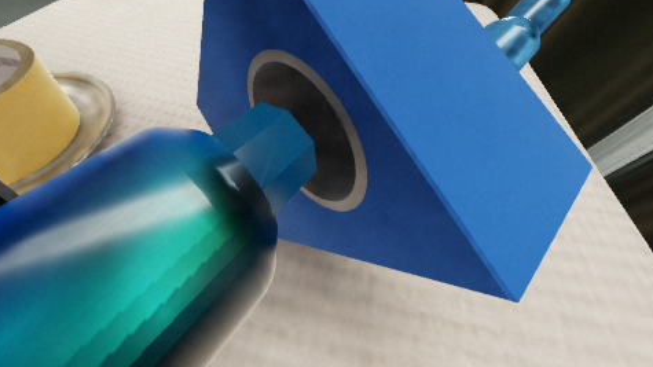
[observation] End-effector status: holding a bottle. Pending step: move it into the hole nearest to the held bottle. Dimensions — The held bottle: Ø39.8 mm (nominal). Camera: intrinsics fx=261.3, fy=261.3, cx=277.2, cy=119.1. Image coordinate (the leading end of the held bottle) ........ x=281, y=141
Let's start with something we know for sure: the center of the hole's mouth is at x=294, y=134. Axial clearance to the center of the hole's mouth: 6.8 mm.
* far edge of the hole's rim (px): x=271, y=148
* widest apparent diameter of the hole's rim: 158 px
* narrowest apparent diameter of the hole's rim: 74 px
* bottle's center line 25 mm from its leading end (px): x=202, y=207
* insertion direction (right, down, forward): [0.79, -0.43, 0.43]
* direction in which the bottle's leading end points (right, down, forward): [0.66, -0.50, 0.56]
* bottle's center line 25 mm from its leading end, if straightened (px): x=191, y=194
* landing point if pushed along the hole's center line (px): x=301, y=129
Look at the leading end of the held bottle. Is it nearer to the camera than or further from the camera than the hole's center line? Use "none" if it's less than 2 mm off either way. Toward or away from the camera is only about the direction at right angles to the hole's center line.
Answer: nearer
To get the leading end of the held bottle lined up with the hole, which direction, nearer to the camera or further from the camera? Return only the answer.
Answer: further
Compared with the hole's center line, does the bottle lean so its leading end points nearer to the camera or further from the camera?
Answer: further
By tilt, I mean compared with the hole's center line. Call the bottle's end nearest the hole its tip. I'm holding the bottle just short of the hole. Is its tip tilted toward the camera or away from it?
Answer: Away from the camera.
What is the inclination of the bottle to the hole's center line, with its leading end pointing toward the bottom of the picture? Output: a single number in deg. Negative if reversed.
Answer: -8
